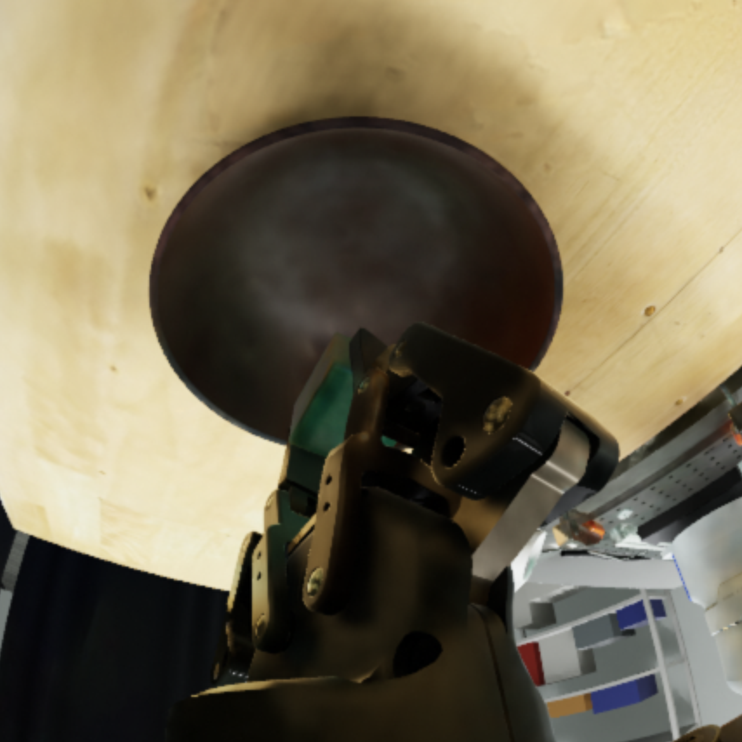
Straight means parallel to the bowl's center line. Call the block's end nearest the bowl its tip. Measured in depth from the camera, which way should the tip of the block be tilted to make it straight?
Toward the camera
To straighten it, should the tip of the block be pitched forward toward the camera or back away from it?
The tip should be pitched forward toward the camera.
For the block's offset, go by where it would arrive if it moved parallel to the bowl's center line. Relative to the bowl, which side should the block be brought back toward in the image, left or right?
Right
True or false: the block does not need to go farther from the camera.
True
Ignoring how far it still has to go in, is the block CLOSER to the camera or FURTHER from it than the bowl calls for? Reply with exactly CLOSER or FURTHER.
FURTHER
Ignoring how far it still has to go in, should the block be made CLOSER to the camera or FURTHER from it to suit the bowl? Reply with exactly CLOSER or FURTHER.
CLOSER
